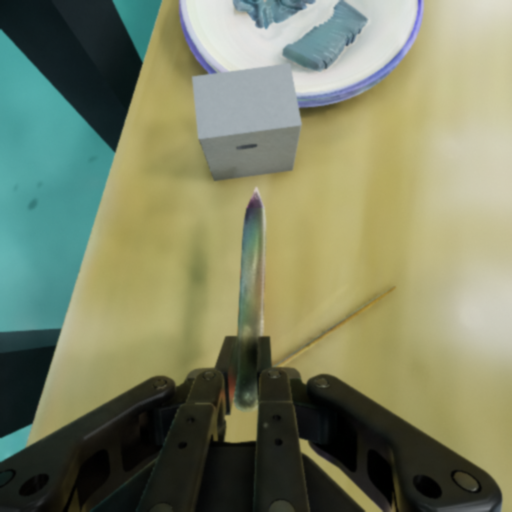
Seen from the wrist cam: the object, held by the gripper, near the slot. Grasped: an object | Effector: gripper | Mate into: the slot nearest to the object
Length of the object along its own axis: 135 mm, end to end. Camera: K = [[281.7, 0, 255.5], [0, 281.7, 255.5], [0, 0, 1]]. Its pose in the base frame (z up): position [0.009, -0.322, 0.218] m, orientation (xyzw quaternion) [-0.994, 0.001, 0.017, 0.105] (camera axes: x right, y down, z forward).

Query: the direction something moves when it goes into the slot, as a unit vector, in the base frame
[-0.13, 0.99, 0.00]
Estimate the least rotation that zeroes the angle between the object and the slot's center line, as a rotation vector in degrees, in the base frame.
[1, 0, 10]
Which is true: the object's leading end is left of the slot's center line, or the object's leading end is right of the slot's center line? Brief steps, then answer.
Leading end at [256, 186], slot at [246, 146]
Gap along the axis ≈ 32.7 mm
Pushed straight in, it lands at [250, 142]
Its miss has a component of 4.2 px right
Scale that way ≈ 1.45 px/mm
Offset = 4.2 / 1.45 = 2.9 mm
Answer: right
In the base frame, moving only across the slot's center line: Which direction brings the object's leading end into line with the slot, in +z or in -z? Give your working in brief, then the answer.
Move right ≈ -2.9 mm, along [0.99, 0.13, 0.02]
Move away from the camera ≈ 4.1 mm, along [0.02, 0.00, -1.00]
z: -2.9 × 0.02 + 4.1 × -1.0 = -4.2 mm
Answer: -z
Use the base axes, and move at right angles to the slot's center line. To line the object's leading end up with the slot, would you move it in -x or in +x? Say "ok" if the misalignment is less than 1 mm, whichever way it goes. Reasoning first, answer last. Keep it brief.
Move right ≈ -2.9 mm, along [0.99, 0.13, 0.02]
Move away from the camera ≈ 4.1 mm, along [0.02, 0.00, -1.00]
x: -2.9 × 0.99 + 4.1 × 0.02 = -2.8 mm
Answer: -x
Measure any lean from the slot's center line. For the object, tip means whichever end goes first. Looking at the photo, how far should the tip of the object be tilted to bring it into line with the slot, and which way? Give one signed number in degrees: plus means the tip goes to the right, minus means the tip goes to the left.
-10°
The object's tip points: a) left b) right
b
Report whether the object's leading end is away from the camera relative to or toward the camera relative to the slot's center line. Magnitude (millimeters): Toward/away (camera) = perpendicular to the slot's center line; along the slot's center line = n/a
toward, 4.1 mm
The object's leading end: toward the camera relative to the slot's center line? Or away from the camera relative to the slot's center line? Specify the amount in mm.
toward, 4.1 mm
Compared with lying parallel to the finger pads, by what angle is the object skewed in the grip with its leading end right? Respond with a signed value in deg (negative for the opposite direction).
3
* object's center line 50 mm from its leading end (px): [252, 261]
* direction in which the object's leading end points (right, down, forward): [0.04, -0.97, 0.22]
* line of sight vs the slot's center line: 57°
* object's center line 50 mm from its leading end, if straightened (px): [267, 260]
